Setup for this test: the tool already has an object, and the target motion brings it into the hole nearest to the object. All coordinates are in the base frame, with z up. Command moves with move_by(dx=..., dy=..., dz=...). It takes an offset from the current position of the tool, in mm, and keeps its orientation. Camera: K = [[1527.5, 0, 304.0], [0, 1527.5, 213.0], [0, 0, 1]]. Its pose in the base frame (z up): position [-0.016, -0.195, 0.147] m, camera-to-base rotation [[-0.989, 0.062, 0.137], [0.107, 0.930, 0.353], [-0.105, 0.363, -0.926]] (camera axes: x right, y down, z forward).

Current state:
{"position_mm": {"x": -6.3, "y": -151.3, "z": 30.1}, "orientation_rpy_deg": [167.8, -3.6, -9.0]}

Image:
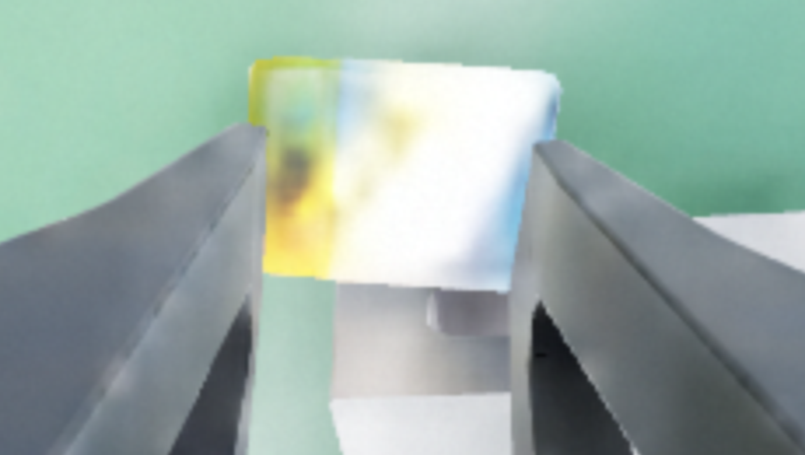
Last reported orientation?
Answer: [167.8, -3.6, -9.0]
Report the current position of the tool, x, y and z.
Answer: {"x": -6.3, "y": -151.3, "z": 30.1}
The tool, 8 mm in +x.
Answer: move_by(dx=8.0, dy=0.0, dz=0.0)
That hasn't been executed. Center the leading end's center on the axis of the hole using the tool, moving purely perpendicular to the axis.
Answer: move_by(dx=-16.0, dy=0.5, dz=0.9)
